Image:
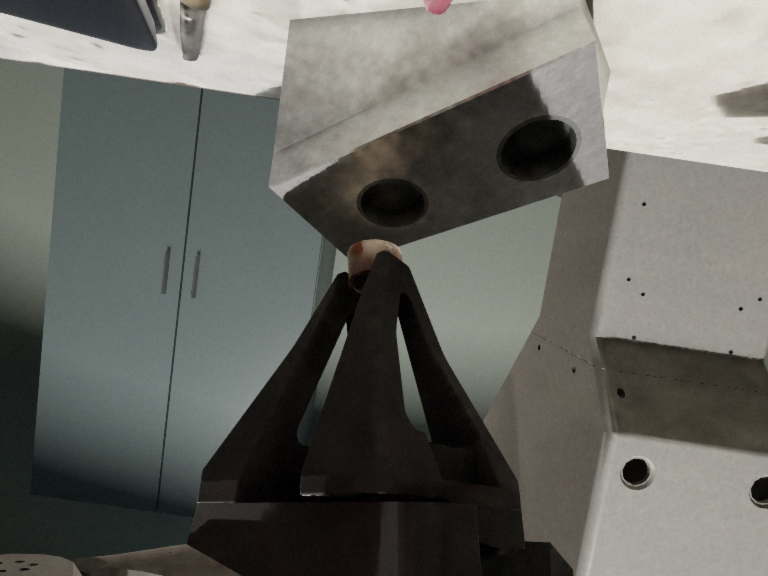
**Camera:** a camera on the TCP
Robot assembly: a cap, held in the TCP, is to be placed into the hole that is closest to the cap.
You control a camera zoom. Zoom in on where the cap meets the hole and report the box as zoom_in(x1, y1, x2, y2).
zoom_in(280, 130, 430, 280)
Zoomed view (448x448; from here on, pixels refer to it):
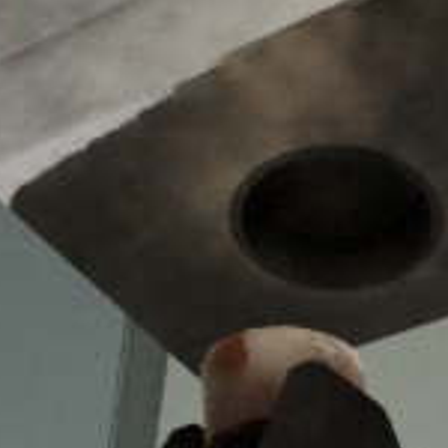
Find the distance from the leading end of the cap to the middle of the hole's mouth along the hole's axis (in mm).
18.7
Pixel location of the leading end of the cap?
(282, 368)
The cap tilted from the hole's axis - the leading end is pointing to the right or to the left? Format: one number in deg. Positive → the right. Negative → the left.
-1
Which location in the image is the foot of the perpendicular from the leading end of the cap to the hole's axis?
(342, 346)
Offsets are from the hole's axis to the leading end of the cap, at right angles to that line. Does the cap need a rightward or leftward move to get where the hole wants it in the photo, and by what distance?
Rightward, 7.2 mm
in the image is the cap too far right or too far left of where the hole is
too far left
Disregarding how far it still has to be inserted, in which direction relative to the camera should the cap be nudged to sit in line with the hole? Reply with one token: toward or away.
toward
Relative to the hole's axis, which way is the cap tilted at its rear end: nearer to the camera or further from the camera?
Further
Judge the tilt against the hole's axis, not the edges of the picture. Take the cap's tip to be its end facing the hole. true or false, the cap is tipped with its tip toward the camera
true
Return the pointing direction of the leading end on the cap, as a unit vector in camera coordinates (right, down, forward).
[-0.04, -0.90, 0.43]
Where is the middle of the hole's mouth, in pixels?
(337, 223)
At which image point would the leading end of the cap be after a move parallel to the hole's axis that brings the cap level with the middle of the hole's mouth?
(280, 246)
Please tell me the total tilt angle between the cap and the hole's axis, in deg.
4
